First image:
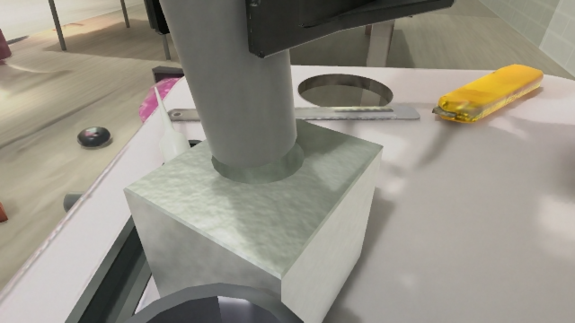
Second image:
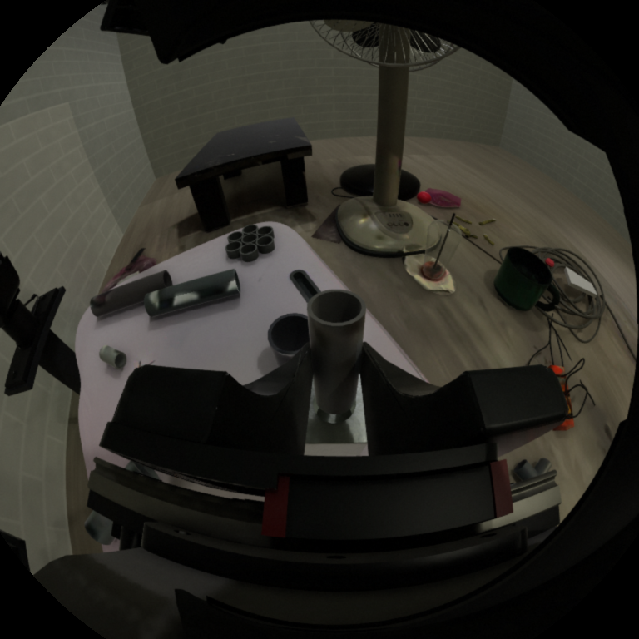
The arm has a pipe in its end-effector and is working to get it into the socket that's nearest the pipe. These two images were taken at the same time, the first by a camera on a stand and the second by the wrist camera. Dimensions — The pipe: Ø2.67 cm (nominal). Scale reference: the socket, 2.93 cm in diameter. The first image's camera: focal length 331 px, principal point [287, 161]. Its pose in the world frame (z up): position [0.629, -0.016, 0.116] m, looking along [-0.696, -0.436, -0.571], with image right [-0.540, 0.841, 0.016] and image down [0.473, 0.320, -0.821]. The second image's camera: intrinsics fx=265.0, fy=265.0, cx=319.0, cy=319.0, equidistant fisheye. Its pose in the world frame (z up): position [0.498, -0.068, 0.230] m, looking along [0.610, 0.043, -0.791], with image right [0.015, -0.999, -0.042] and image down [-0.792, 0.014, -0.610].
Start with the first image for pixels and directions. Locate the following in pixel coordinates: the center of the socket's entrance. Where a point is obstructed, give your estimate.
[258, 155]
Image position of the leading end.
[252, 136]
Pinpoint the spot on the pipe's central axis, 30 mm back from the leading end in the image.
[232, 41]
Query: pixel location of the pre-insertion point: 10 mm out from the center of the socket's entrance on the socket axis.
[257, 127]
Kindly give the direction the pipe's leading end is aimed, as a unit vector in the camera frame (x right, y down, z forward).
[0.09, 0.71, 0.70]
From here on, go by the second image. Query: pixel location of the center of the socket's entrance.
[334, 402]
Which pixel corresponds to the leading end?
[335, 396]
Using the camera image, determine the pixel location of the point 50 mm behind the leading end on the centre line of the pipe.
[336, 345]
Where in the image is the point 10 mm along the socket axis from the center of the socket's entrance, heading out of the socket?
[334, 397]
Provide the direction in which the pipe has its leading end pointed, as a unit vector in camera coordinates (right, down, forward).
[0.04, 0.75, 0.66]
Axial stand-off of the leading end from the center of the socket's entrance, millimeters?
7 mm
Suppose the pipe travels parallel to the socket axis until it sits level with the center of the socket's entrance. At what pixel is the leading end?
[335, 400]
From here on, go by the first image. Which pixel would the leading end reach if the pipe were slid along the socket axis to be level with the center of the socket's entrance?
[253, 156]
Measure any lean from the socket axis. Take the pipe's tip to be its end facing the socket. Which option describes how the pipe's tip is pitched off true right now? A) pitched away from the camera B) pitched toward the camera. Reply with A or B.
A
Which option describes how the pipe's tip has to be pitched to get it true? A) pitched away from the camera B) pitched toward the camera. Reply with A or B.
B
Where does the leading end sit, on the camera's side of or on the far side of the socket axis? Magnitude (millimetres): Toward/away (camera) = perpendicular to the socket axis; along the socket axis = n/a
Camera's side, 1 mm
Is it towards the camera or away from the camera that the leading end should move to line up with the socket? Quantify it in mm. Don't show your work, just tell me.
Away, 1 mm
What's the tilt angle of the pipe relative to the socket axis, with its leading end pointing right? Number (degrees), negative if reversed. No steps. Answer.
+7
